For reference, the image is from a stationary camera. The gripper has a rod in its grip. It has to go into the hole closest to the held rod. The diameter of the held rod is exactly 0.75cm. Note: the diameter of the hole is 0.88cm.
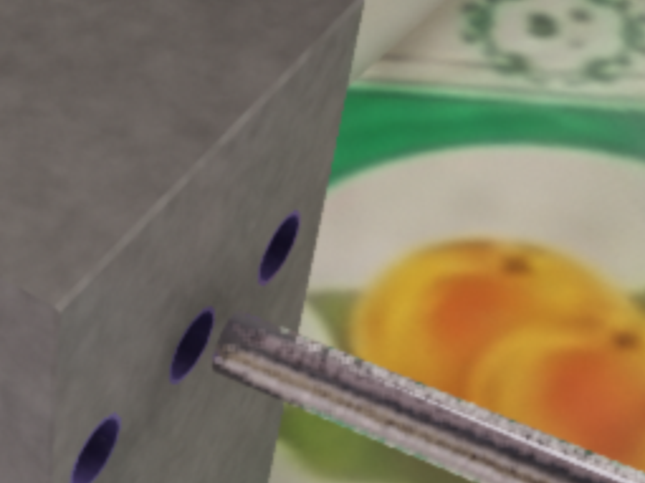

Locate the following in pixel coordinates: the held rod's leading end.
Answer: [227, 341]

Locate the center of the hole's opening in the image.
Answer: [192, 345]

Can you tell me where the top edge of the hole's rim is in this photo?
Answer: [210, 311]

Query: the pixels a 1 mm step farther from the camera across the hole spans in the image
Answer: 2.6

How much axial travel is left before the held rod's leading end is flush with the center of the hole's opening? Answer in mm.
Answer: 4.8 mm

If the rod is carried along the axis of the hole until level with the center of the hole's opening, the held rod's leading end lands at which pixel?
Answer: [191, 323]

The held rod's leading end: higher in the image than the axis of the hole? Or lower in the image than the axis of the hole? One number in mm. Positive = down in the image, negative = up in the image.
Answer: -2.3

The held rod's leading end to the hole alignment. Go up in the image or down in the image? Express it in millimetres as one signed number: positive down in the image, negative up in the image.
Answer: 2.3

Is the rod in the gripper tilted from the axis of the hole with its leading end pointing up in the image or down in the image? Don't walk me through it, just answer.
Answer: down

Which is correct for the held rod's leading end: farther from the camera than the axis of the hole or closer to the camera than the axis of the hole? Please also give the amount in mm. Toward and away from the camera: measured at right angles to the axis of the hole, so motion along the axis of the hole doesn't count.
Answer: 4.2 mm closer

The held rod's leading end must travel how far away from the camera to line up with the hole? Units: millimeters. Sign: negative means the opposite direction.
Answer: 4.2
